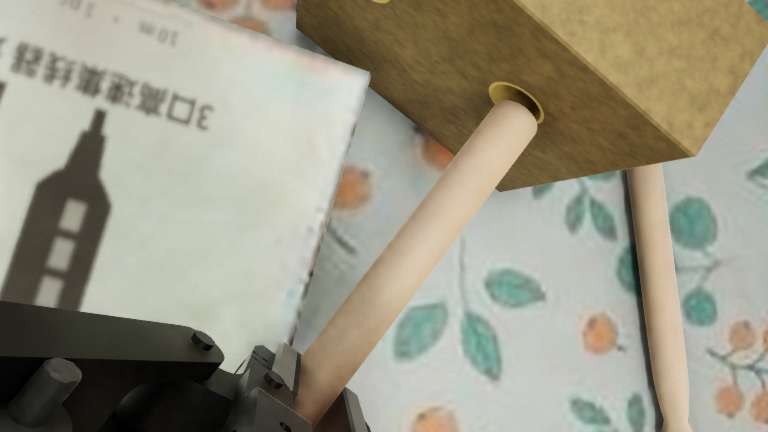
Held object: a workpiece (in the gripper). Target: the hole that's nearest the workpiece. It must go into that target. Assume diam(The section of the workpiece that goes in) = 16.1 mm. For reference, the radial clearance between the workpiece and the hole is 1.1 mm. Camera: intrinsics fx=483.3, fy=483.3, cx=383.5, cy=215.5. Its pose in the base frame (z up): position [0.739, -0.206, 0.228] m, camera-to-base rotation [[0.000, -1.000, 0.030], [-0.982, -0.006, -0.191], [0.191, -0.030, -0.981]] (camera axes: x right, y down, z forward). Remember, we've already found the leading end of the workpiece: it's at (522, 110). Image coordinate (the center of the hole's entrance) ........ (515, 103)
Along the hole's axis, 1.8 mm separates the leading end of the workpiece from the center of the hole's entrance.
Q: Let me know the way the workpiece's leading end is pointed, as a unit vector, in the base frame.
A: [0.79, -0.61, 0.05]
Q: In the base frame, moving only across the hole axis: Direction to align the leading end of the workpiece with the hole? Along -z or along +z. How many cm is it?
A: -z, 0.29 cm
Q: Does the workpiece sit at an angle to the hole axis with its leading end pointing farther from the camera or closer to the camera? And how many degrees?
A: closer, 2 degrees
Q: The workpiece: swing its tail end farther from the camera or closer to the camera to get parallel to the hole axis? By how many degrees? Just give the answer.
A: closer, 2 degrees
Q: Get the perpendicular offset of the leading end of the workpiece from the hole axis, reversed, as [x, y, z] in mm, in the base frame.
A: [1.4, 1.8, -2.9]
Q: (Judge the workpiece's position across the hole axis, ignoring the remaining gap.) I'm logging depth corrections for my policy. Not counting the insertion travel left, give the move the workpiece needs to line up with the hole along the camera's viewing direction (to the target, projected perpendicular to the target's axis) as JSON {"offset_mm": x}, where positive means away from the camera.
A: {"offset_mm": 2.3}
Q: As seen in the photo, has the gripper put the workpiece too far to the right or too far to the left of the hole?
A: It has put it too far to the right.
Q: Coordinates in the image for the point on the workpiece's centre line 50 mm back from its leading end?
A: (429, 231)
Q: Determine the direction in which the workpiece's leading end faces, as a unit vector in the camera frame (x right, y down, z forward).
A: [0.61, -0.79, 0.09]
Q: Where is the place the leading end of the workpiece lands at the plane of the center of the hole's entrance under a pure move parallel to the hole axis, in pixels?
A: (525, 106)
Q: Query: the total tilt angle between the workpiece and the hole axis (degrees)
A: 3 degrees
